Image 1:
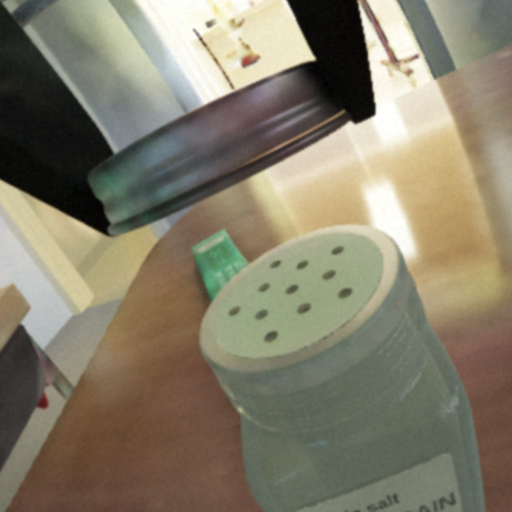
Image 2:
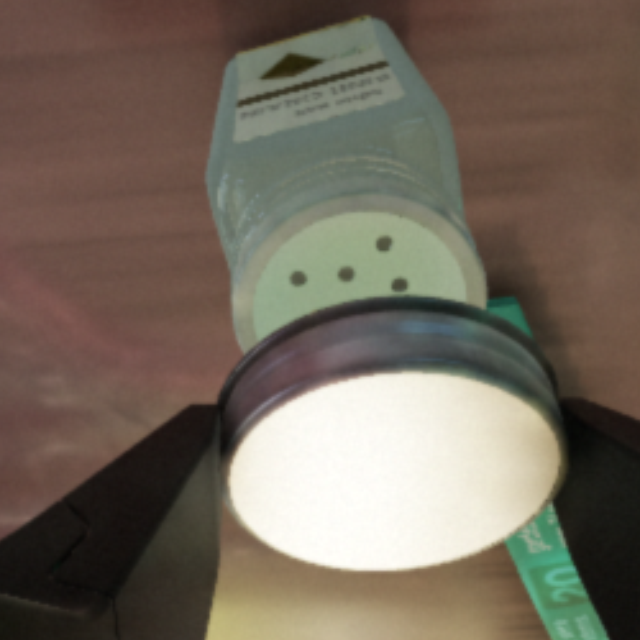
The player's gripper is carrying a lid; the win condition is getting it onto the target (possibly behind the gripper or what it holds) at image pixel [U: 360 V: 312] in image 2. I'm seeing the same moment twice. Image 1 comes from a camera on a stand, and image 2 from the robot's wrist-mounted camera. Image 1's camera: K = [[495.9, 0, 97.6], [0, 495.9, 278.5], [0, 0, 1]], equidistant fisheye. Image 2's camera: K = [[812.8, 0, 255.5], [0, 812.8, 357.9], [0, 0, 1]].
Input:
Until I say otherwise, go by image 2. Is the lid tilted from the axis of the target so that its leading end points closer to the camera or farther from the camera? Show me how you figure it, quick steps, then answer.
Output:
Leading end at (383, 420)
10 mm back along its center line: (390, 481)
If it were straight, that would be at (393, 469)
The difference has a component of 12.4 px farther from the camera
At about 6.1 px/mm, that's 12.4 / 6.1 = 2.0 mm
Its rear end leans asin(2.0 / 10) = 12° that way, so its leading end points closer to the camera
=> closer
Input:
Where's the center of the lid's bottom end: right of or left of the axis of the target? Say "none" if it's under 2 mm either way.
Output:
none
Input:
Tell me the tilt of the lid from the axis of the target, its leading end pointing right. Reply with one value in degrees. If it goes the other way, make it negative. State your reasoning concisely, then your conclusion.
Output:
Leading end at (383, 420)
10 mm back along its center line: (390, 481)
If it were straight, that would be at (393, 469)
The difference has a component of 4.7 px left
At about 8.16 px/mm, that's 4.7 / 8.16 = 0.6 mm
Its rear end leans asin(0.6 / 10) = 3° that way, so its leading end points right
=> 3
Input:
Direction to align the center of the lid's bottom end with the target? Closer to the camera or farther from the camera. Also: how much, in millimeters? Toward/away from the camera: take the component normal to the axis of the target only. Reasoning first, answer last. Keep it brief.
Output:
Image 2: leading end at (383, 420), target at (360, 312)
Image 1: leading end at (232, 174), target at (293, 289)
Let g be the gap along the axis, d the offset away from image 2's camera, and s the offset to the right in image 2
s ≈ 0.1 mm
In image 2 it looks 14.7 mm out along the axis: 0.51 g + 0.86 d = 14.7
In image 1 it looks 20.9 mm out along the axis: 0.87 g + 0.49 d + 0.07 s = 20.9
Solving: g = 21.6 mm, d = 4.3 mm
=> closer, 4.3 mm
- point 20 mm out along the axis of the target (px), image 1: (239, 191)
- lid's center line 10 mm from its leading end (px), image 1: (204, 119)
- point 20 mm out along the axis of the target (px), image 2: (375, 387)
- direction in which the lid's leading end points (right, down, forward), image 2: [0.02, -0.71, 0.70]
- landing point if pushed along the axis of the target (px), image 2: (365, 335)
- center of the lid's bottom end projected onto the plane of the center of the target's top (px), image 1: (290, 277)
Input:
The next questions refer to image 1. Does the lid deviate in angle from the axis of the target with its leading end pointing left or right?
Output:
left
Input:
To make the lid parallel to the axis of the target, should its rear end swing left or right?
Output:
left
